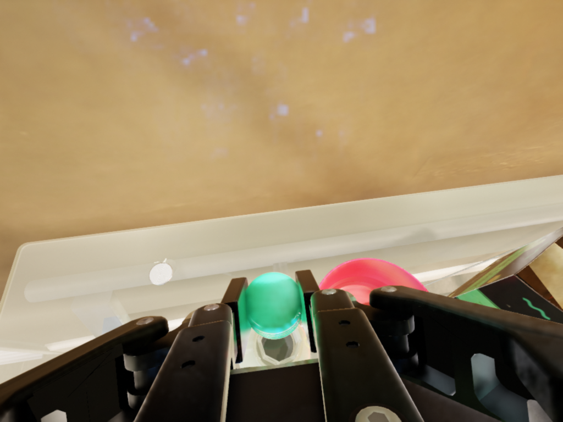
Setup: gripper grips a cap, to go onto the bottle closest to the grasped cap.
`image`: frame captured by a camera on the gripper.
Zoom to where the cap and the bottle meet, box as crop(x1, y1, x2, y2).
crop(170, 242, 350, 422)
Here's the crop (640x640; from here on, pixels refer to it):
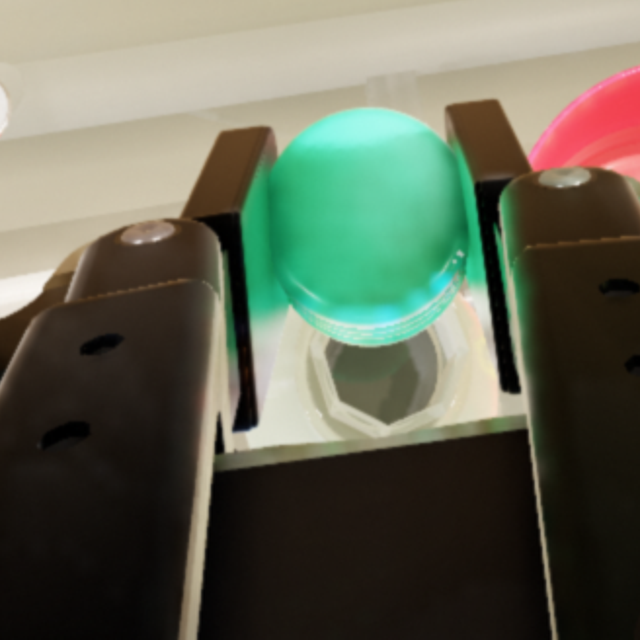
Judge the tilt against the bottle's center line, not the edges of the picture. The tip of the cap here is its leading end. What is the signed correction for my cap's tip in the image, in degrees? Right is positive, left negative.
-5.1°
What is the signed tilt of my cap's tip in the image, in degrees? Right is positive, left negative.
5.1°
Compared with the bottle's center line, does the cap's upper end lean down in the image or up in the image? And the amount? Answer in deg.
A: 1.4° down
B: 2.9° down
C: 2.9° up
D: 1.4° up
C
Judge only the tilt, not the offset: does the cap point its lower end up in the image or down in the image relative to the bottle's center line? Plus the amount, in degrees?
Down, 2.9°
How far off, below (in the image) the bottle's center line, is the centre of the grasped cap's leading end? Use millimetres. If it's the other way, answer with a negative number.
-12.5
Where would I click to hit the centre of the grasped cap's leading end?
[372, 241]
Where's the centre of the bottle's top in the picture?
[390, 347]
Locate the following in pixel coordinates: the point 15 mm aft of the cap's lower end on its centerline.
[366, 210]
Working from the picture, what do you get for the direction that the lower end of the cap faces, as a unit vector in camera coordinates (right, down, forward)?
[0.03, 0.56, 0.83]
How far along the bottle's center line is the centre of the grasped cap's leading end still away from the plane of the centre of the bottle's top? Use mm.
Unclear from nearly end-on: roughly 0 to 15 mm. A look from the side would settle it.
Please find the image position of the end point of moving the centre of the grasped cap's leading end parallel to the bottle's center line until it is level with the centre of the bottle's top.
[371, 246]
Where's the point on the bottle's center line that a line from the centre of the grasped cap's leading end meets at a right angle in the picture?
[391, 345]
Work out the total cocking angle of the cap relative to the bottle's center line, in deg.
5.8°
